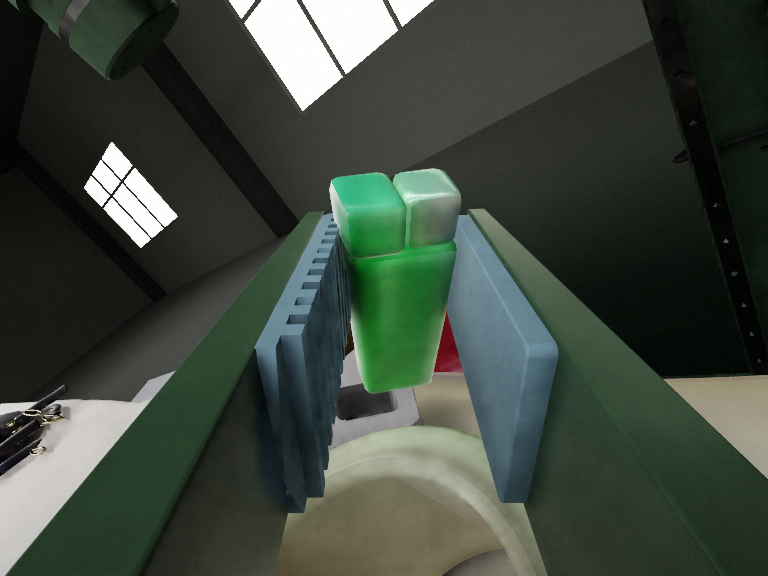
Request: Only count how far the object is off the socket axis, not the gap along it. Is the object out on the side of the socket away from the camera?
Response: No

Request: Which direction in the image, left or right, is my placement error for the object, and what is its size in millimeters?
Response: Right, 12.3 mm

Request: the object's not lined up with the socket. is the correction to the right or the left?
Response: to the left

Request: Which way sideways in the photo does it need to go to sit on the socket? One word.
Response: left

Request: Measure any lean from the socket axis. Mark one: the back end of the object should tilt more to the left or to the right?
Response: left

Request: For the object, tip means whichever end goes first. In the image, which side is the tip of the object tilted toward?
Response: Left

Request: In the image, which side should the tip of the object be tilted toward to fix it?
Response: Right
